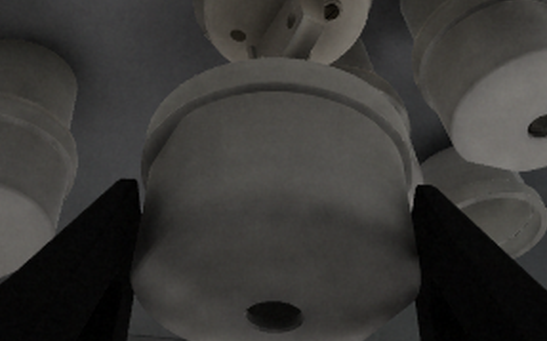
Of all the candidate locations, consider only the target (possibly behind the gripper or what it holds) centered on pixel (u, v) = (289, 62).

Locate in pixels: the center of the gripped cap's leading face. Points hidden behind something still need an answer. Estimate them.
[276, 155]

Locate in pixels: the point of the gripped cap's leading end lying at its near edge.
[258, 56]

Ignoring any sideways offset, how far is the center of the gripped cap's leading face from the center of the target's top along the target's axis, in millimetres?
26.8 mm

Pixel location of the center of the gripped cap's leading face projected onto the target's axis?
[307, 152]

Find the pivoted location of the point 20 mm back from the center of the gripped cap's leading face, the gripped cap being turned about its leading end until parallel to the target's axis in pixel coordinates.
[289, 248]

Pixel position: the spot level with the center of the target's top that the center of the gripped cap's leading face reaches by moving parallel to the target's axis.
[264, 65]

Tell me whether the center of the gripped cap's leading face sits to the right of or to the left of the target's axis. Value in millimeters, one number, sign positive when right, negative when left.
-6.0

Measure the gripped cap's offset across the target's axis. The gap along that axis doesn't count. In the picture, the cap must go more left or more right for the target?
More right

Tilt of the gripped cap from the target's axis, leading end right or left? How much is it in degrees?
7° right

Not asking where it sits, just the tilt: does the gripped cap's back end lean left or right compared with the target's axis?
Left
